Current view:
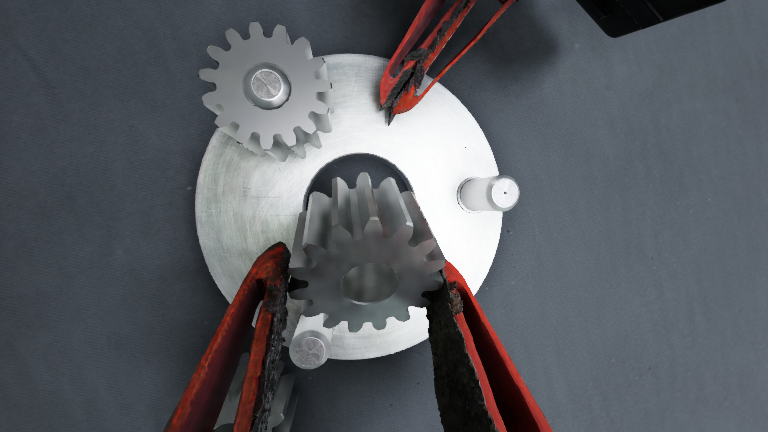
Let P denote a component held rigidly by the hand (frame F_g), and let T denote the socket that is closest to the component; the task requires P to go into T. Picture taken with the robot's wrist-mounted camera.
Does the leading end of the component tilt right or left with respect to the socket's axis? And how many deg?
Left, 1°

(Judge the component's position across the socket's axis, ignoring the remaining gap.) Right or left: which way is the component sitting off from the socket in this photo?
left

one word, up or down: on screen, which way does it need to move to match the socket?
up

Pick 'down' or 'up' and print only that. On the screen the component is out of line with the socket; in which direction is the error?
down

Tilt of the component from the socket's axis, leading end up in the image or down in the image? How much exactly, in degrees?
Up, 31°

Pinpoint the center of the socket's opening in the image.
(361, 210)

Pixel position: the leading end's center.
(362, 229)

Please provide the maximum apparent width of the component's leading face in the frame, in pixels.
125 px

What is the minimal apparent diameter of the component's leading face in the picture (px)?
101 px

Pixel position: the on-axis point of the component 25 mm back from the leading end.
(369, 284)

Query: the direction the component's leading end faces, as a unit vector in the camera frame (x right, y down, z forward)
[-0.15, -0.55, 0.82]

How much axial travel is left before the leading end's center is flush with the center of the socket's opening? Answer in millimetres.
Hard to tell from nearly end-on: about 19 to 32 mm. A look from the side would settle it.

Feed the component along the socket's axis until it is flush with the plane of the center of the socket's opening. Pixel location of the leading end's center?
(357, 223)

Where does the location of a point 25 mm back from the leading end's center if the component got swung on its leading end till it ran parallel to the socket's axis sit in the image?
(368, 238)

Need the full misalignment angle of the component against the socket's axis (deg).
31°
